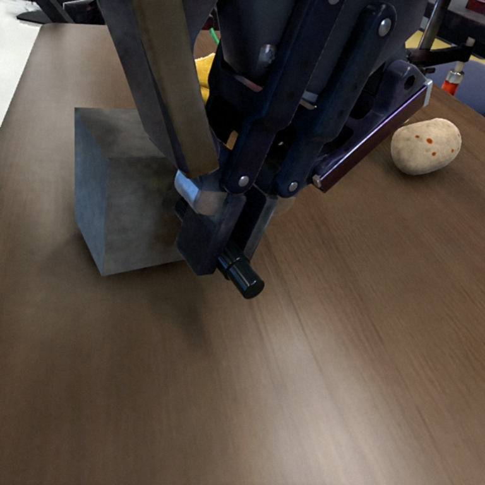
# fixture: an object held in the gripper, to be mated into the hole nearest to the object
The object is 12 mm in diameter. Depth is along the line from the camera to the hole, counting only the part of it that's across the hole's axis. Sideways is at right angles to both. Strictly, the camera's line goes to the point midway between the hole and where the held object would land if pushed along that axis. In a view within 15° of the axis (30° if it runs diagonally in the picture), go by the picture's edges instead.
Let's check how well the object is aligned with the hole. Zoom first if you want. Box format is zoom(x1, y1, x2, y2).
zoom(130, 160, 250, 280)
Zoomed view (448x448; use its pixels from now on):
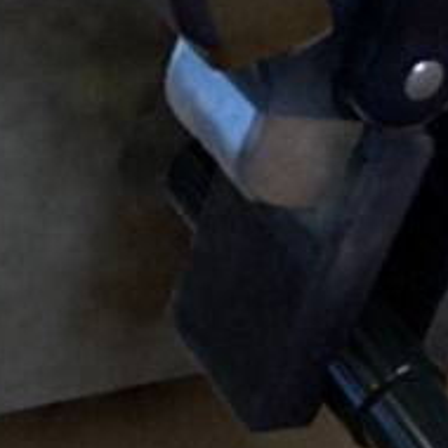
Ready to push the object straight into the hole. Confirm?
Yes. It's lined up and straight, so guide it straight in.
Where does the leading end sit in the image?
(209,169)
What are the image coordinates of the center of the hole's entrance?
(181,153)
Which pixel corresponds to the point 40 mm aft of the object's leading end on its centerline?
(379,381)
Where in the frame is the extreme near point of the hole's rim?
(149,112)
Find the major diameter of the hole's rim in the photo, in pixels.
135 px
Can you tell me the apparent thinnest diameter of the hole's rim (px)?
99 px
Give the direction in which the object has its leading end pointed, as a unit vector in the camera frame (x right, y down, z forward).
[-0.53, -0.61, 0.58]
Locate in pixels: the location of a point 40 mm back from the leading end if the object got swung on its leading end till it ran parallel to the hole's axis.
(376,383)
